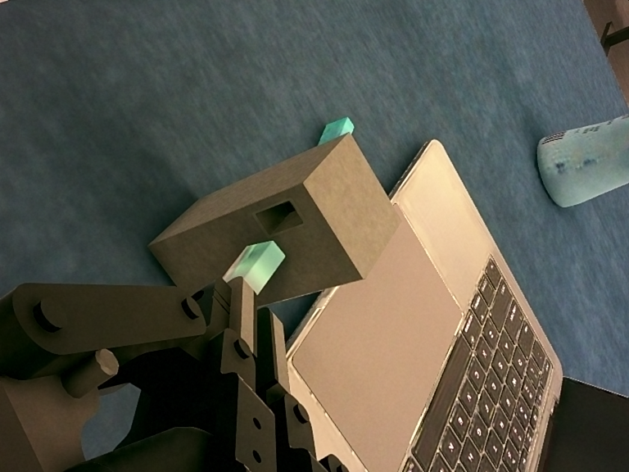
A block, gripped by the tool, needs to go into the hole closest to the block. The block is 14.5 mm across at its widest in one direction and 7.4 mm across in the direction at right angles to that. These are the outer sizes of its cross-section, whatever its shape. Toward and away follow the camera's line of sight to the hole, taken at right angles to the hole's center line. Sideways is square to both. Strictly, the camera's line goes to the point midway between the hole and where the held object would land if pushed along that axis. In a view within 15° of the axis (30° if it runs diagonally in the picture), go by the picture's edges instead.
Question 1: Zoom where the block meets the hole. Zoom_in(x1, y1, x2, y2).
zoom_in(190, 160, 340, 310)
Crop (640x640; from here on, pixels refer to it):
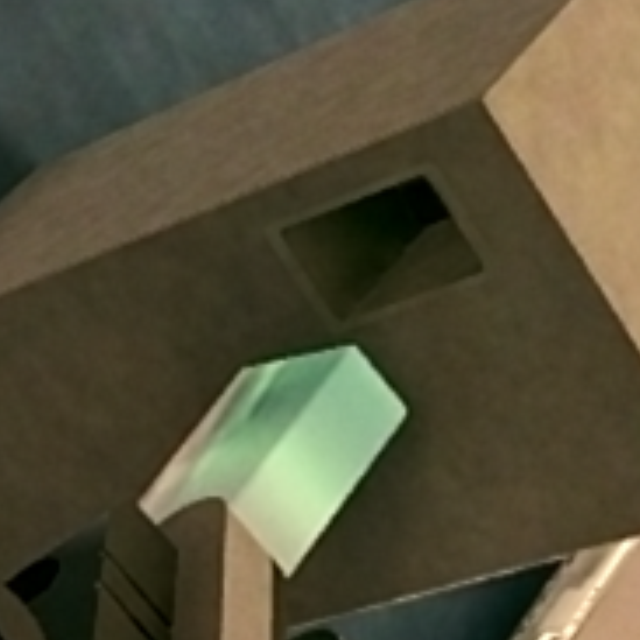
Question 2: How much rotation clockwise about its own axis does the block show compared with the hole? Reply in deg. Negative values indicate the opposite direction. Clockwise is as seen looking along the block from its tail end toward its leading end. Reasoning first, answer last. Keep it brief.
Across its leading end, its midline runs from [297, 354] to [353, 421]
Matched to the hole, that would run from [297, 354] to [353, 421]
So it's rolled about 0°
Answer: 0
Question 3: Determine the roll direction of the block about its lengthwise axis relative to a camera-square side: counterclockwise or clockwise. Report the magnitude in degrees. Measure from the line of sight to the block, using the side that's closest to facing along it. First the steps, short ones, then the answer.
Across its leading end, its midline runs from [297, 354] to [353, 421]
Square to the camera, that would run from [287, 359] to [363, 416]
So it's rolled about 25° clockwise
Answer: 25° clockwise
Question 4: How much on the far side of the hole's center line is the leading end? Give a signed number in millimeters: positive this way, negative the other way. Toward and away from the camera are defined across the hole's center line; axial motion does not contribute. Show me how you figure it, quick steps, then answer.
Leading end at [325, 388], hole at [380, 250]
Gap along the axis ≈ 5.6 mm
Pushed straight in, it lands at [358, 349]
Its miss has a component of 88.5 px away from the camera
Scale that way ≈ 8.94 px/mm
Offset = 88.5 / 8.94 = 9.9 mm
Answer: 9.9
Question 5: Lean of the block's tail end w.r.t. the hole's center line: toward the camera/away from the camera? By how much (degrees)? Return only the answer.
12° away
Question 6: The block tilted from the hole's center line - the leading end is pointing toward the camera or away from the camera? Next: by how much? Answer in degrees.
12° toward
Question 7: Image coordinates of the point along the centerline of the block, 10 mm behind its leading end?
[258, 477]
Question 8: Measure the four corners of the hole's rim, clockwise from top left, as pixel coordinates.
[277, 230], [424, 172], [487, 270], [338, 323]
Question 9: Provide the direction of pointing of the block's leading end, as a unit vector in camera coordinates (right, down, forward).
[0.48, -0.67, 0.56]
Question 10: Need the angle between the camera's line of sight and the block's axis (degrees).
59
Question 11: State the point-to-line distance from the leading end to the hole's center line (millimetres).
10.6
